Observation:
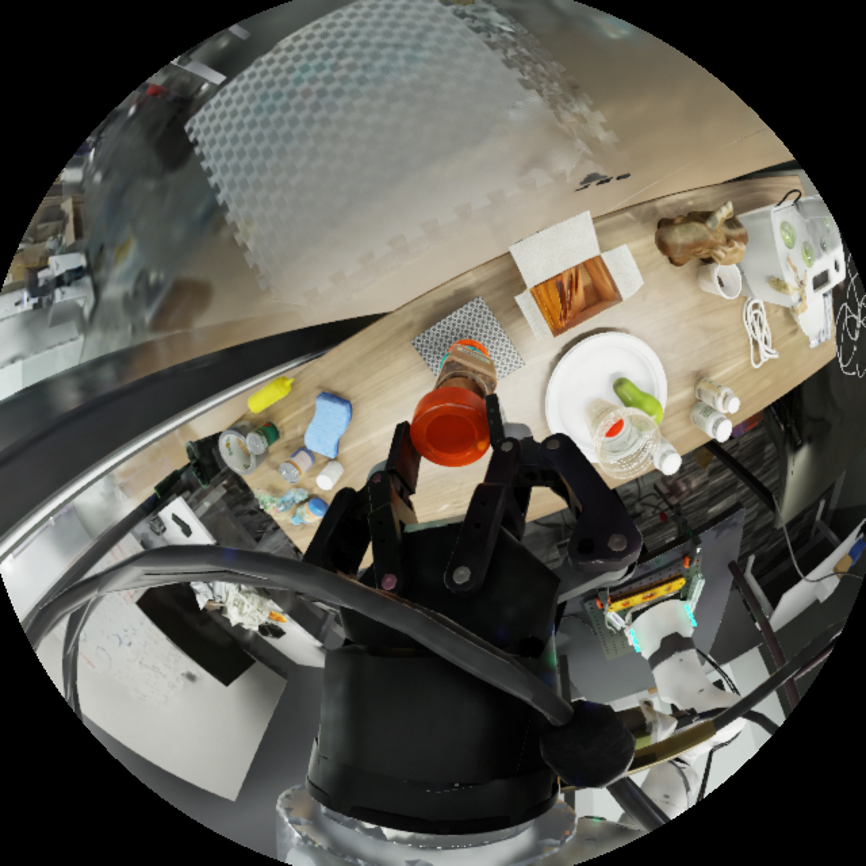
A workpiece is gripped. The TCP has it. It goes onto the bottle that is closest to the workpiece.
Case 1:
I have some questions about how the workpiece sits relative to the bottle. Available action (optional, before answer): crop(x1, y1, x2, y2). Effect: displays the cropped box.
crop(370, 330, 510, 470)
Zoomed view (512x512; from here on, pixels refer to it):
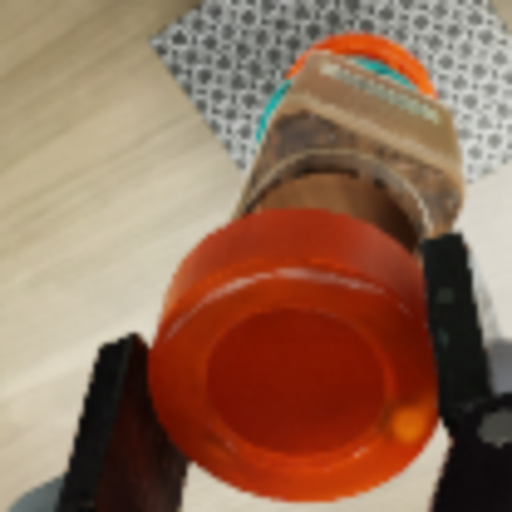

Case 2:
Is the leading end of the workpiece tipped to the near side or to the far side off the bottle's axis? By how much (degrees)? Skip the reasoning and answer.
10 deg to the near side

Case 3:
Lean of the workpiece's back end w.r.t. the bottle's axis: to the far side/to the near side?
Far side
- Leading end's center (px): [302, 335]
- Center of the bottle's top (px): [331, 263]
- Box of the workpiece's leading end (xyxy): [161, 207, 444, 448]
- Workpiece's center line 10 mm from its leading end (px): [298, 371]
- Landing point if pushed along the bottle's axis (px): [319, 262]
